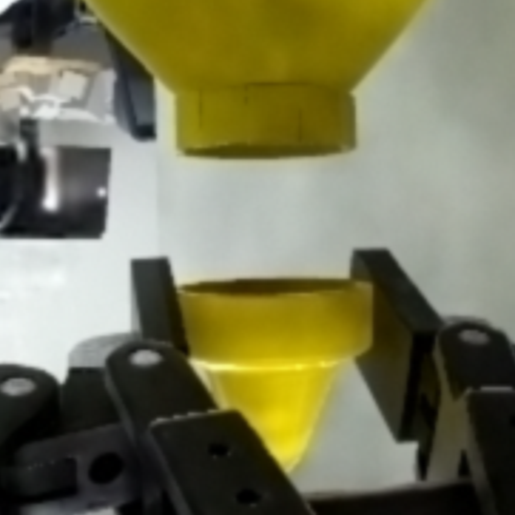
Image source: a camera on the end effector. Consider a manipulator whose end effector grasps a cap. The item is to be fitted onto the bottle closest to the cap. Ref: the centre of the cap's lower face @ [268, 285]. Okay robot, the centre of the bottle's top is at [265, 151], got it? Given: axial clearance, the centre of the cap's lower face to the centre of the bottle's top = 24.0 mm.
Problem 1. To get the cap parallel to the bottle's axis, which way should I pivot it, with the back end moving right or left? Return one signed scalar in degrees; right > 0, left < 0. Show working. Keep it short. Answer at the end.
Leading end at [268, 285]
30 mm back along its center line: [270, 444]
If it were straight, that would be at [269, 445]
The difference has a component of 1.0 px right
At about 5.32 px/mm, that's 1.0 / 5.32 = 0.2 mm
Its back end leans asin(0.2 / 30) = 0° that way
Answer: 0

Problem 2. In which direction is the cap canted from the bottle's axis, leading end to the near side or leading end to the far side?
near side
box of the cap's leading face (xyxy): [165, 277, 372, 296]
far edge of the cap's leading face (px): [268, 277]
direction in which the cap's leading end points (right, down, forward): [-0.03, -1.00, 0.00]
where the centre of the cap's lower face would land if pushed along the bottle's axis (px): [265, 155]
